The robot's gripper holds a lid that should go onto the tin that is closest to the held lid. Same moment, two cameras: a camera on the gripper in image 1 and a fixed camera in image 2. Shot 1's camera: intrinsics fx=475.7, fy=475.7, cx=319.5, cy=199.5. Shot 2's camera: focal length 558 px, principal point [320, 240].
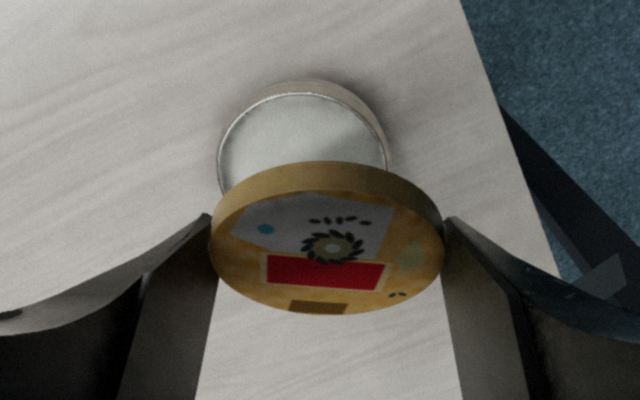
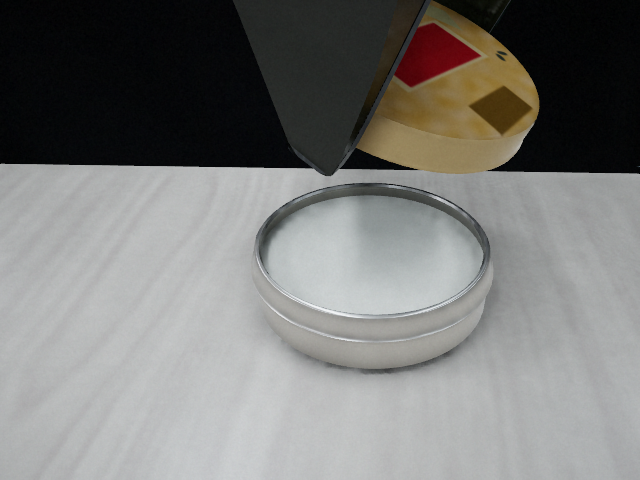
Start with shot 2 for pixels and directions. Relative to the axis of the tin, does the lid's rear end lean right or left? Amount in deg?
20 degrees right
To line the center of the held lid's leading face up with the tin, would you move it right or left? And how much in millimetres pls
5 mm left
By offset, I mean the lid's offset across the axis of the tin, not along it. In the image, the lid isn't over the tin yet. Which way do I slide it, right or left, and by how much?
Left, 5 mm
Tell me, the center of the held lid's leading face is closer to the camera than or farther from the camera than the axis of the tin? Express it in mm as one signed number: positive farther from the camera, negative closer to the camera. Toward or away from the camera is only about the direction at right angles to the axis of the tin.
+9
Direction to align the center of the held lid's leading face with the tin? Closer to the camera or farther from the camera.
closer
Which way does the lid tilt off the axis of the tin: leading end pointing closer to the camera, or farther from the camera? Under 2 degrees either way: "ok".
farther
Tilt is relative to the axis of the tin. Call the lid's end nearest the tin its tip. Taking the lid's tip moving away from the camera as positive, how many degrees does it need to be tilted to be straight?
-10°
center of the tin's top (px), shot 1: [301, 175]
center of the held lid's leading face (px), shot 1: [326, 238]
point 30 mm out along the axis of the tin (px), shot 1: [295, 215]
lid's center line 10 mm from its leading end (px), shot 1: [326, 267]
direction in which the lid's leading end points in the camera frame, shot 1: [0.03, -0.78, 0.63]
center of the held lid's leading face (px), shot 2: [395, 79]
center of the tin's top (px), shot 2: [370, 238]
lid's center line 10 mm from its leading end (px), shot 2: [411, 44]
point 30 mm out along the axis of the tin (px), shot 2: [372, 141]
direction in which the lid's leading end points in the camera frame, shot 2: [-0.29, 0.65, 0.70]
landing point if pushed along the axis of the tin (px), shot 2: [389, 221]
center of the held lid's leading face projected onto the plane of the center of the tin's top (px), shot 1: [329, 177]
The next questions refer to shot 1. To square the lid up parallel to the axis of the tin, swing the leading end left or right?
right
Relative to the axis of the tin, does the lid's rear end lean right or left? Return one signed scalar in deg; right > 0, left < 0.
+3
